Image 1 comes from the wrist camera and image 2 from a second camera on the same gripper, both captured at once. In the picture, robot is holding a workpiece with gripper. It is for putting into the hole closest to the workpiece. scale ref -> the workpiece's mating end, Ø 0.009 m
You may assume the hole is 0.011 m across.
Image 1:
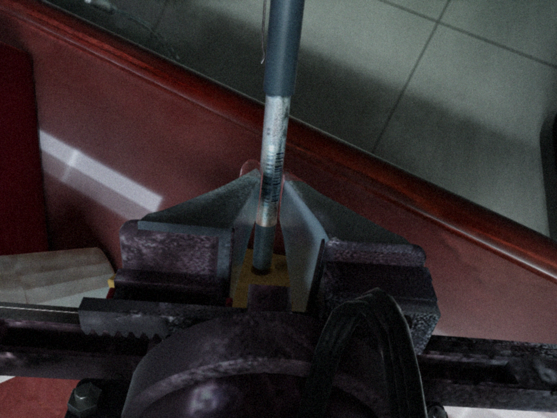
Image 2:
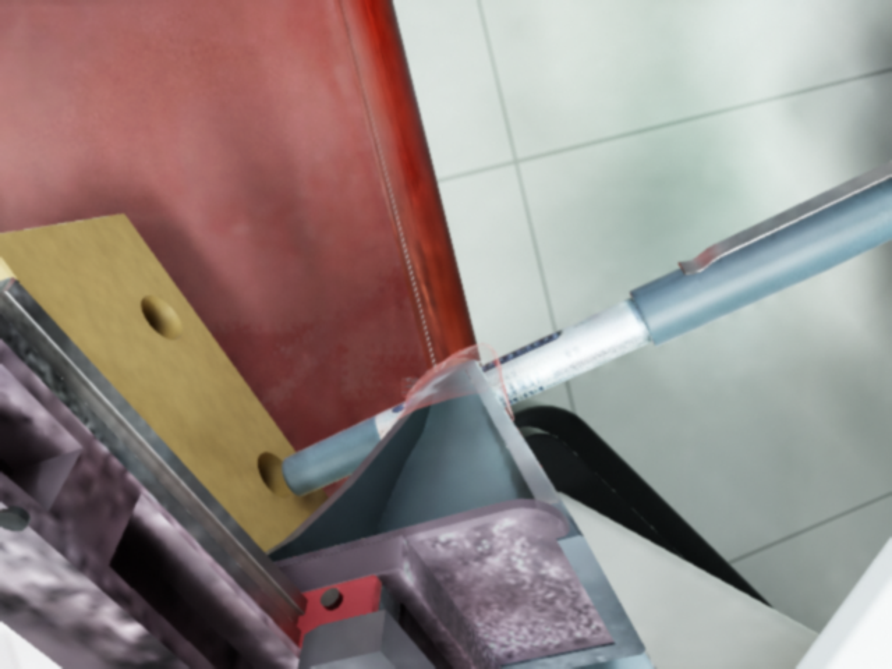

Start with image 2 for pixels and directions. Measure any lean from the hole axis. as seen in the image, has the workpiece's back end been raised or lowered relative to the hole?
it's been lowered.
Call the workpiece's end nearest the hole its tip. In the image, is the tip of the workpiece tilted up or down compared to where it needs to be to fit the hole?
up
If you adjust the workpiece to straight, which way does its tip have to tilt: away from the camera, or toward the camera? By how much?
Away from the camera, 6.9 degrees
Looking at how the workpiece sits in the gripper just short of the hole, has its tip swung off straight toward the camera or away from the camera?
Its tip has swung 6.9° toward the camera.
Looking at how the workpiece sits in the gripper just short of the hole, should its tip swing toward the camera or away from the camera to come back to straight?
Its tip should swing 6.9° away from the camera.
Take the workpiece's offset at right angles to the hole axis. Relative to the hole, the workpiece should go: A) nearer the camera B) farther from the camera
B
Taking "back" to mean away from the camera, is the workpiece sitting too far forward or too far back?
too far forward
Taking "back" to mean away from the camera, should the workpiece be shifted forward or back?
back
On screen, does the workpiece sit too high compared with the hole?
No
